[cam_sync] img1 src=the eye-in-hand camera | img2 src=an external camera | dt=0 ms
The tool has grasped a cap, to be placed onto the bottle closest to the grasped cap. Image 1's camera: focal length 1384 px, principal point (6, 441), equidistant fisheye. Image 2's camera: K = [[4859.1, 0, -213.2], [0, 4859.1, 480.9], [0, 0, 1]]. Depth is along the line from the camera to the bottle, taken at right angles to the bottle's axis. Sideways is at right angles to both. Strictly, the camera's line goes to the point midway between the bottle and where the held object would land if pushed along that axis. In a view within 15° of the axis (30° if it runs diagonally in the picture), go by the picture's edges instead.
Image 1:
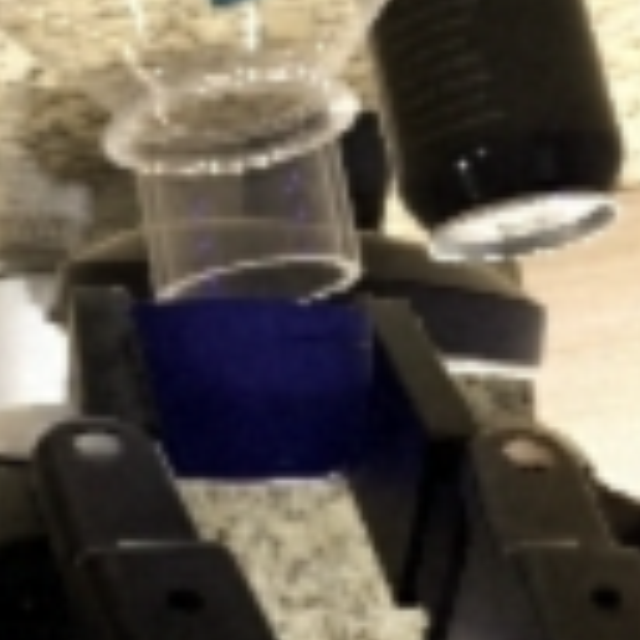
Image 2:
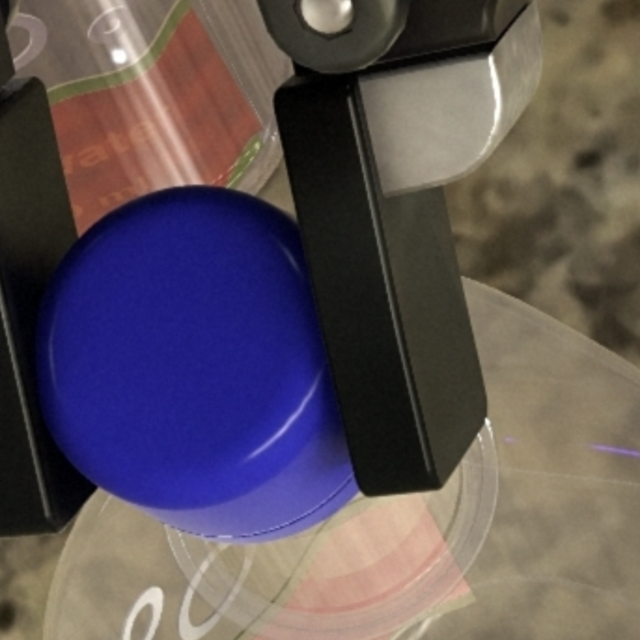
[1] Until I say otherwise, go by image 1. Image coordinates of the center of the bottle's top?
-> (259, 287)
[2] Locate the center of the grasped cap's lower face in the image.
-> (245, 311)
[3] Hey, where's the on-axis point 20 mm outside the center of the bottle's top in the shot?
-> (285, 451)
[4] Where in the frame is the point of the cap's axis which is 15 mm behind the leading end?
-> (243, 438)
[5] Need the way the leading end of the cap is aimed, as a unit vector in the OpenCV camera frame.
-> [0.03, -1.00, 0.00]
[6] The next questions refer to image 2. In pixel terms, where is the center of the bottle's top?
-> (284, 407)
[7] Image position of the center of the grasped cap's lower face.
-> (250, 380)
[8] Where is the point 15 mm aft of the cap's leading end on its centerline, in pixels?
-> (192, 350)
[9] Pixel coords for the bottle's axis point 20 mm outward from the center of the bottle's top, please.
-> (239, 329)
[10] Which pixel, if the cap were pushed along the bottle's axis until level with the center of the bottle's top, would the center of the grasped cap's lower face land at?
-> (257, 392)
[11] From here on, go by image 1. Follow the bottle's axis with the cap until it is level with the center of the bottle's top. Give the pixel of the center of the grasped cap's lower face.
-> (241, 286)
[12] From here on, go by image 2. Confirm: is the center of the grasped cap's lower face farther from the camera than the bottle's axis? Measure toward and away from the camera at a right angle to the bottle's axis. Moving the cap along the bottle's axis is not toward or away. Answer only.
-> yes
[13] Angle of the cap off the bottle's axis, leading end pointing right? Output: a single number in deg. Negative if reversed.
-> +12
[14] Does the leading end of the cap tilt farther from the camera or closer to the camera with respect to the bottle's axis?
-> farther
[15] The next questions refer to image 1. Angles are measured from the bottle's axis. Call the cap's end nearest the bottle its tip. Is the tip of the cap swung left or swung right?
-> It's swung right.
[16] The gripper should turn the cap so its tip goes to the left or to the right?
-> So the tip goes to the left.
